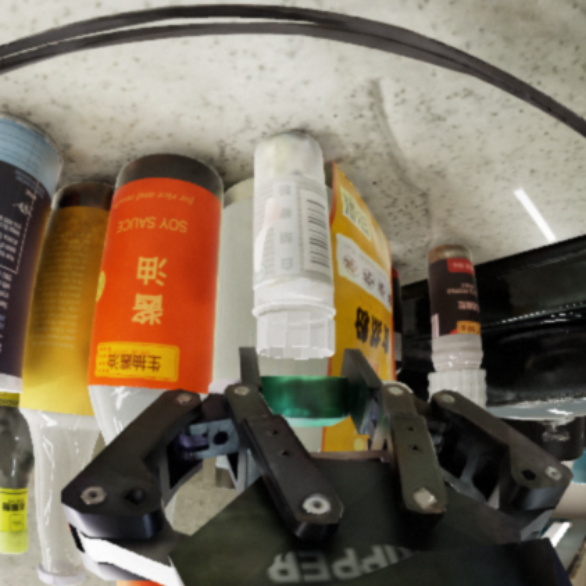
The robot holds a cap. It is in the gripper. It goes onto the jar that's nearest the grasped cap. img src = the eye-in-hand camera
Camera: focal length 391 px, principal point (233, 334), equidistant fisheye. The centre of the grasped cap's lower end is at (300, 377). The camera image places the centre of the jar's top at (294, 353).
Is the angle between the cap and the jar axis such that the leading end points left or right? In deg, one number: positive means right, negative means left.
-1

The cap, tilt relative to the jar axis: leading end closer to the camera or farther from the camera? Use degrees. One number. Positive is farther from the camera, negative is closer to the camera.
-4

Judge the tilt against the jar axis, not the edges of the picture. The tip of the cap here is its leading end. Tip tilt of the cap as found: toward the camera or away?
As found, the tip is tilted 4° toward the camera.

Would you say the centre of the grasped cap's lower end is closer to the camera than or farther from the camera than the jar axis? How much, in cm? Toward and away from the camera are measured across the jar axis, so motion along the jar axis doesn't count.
Unclear from this view: probably between 1.80 cm closer and 0.10 cm closer. I'd look again from closer, or from another side.

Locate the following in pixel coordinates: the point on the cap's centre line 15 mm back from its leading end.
(299, 413)

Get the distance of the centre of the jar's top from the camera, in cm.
17.7 cm

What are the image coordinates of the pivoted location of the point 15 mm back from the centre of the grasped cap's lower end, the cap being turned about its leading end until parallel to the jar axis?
(299, 413)

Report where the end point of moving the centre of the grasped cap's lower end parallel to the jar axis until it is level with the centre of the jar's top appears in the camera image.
(301, 349)

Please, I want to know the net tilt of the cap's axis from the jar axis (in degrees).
4 degrees
